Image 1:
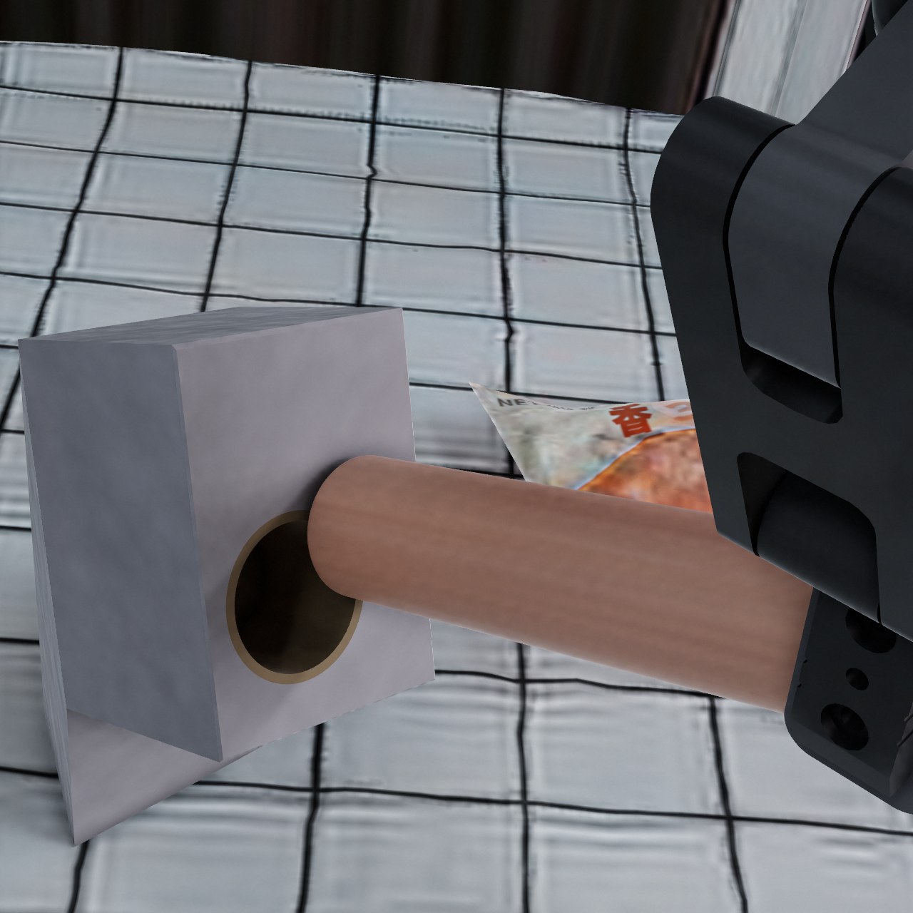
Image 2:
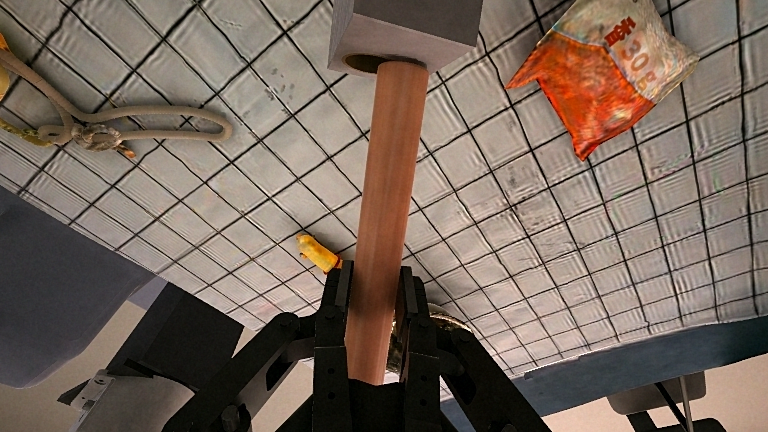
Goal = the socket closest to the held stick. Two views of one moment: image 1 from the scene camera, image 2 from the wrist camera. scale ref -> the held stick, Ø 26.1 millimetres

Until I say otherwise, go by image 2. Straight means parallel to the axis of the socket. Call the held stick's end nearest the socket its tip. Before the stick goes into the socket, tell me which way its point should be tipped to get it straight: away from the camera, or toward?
Away

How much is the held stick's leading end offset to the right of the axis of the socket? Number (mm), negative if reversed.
16.7

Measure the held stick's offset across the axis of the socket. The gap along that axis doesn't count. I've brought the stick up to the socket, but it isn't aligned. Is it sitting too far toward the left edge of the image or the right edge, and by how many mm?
The right edge, 16.7 mm

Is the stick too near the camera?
Yes

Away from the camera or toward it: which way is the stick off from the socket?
toward

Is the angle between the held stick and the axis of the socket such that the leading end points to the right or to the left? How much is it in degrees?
0°

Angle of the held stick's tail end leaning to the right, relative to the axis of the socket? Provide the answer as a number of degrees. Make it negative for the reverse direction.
0

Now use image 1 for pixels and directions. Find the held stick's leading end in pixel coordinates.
(359, 525)

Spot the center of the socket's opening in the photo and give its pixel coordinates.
(297, 597)

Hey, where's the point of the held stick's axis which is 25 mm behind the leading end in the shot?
(455, 546)

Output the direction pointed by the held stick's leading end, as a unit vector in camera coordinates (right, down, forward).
[-0.70, -0.11, 0.70]

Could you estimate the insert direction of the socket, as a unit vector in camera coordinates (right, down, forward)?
[-0.70, -0.07, 0.71]

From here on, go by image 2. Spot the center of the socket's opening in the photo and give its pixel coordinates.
(371, 64)

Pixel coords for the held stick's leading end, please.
(403, 68)

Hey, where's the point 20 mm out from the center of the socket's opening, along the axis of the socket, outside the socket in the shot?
(366, 104)

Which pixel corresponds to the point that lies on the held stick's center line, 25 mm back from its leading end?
(397, 119)

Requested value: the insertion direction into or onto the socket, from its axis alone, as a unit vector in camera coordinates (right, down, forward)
[0.13, -0.98, -0.12]

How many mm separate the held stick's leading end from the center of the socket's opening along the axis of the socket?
1.5 mm

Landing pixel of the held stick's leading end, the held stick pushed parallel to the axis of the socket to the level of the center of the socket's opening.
(404, 65)

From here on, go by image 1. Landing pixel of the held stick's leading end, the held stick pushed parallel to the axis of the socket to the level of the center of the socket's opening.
(353, 524)
